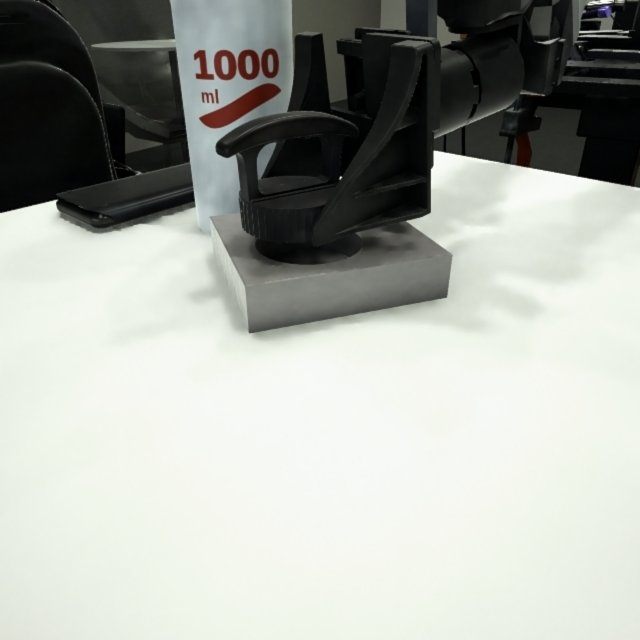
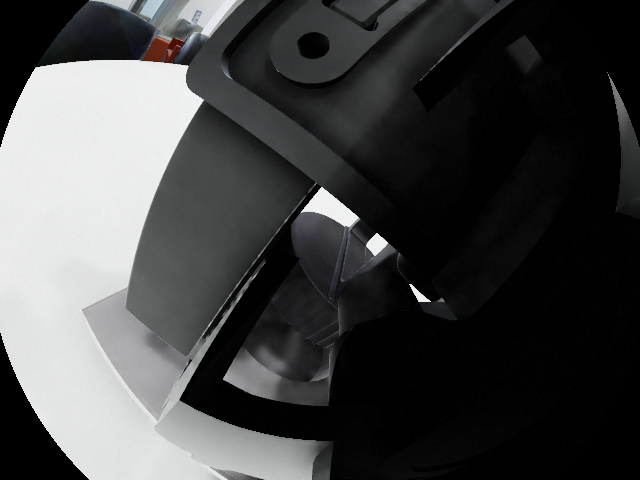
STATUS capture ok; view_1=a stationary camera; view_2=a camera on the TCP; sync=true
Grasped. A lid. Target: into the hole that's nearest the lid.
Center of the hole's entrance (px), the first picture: (309, 242)
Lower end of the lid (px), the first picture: (293, 223)
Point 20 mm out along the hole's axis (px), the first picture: (308, 214)
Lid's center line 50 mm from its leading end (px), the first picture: (290, 146)
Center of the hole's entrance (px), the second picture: (294, 312)
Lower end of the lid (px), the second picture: (321, 289)
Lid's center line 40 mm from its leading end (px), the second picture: (378, 239)
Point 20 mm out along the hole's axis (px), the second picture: (319, 292)
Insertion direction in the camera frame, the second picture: [-0.63, 0.64, 0.44]
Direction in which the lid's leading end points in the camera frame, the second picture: [-0.62, 0.64, 0.44]
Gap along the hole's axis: 14.8 mm
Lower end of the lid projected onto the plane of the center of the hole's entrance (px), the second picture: (304, 303)
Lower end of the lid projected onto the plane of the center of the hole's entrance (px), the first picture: (293, 243)
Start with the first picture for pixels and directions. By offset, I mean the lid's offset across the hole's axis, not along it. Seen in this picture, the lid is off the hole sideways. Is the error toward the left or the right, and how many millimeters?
Toward the left, 10.5 mm
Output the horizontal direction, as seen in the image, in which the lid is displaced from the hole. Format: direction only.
left
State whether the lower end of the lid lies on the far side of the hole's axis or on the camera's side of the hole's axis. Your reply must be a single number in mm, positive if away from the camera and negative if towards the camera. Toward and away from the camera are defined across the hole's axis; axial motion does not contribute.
-2.2
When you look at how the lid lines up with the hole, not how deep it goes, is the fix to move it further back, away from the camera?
Yes
